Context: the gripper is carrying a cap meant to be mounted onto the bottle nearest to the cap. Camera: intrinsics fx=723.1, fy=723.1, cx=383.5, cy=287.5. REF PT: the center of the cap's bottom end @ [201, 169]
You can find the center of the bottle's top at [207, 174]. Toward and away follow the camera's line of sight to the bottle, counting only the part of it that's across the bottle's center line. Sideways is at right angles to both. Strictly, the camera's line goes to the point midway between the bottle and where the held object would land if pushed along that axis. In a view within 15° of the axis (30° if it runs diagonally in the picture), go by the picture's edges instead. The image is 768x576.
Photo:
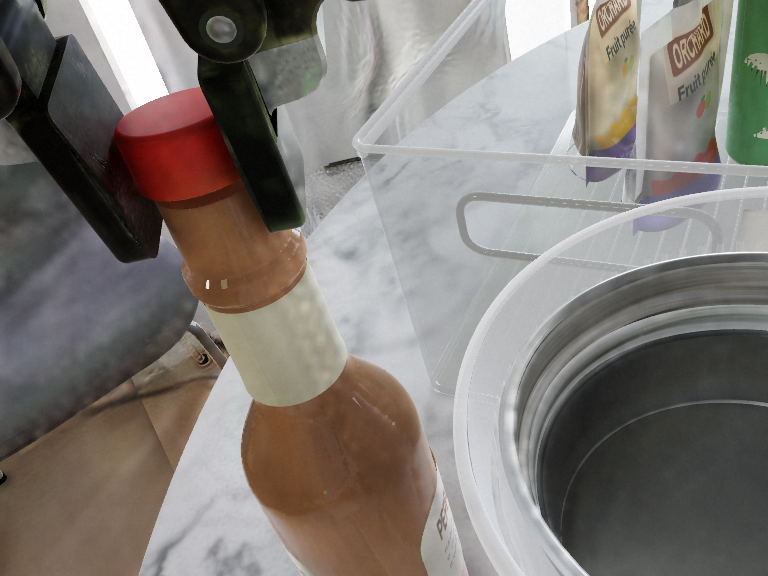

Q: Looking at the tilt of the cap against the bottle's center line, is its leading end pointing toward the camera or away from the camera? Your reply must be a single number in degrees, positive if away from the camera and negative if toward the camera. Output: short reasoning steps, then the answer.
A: If it were straight, the cap would be seen about 64° from end-on
It's seen about 69° from end-on
Its upper end leans 69 - 64 = 5° away from the camera, so its leading end points toward the camera
Answer: -5
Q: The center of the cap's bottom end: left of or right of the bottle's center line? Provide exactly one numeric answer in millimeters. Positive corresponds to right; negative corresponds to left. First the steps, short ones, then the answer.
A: Leading end at [201, 169], bottle at [207, 174]
Gap along the axis ≈ 1.5 mm
Pushed straight on, it lands at [204, 175]
Its miss has a component of 3.3 px left
Scale that way ≈ 5.22 px/mm
Offset = 3.3 / 5.22 = 0.6 mm
Answer: -0.6
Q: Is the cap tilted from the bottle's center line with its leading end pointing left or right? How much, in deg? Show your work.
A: Leading end at [201, 169]
10 mm back along its center line: [183, 120]
If it were straight, that would be at [181, 123]
The difference has a component of 3.0 px right
At about 5.49 px/mm, that's 3.0 / 5.49 = 0.5 mm
Its upper end leans asin(0.5 / 10) = 3° that way, so its leading end points left
Answer: Left, 3 deg
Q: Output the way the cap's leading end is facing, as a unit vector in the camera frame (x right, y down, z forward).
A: [0.19, 0.81, 0.56]
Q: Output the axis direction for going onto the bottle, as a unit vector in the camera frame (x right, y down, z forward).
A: [0.21, 0.74, 0.63]
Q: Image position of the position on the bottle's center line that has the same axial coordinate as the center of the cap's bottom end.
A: [204, 168]
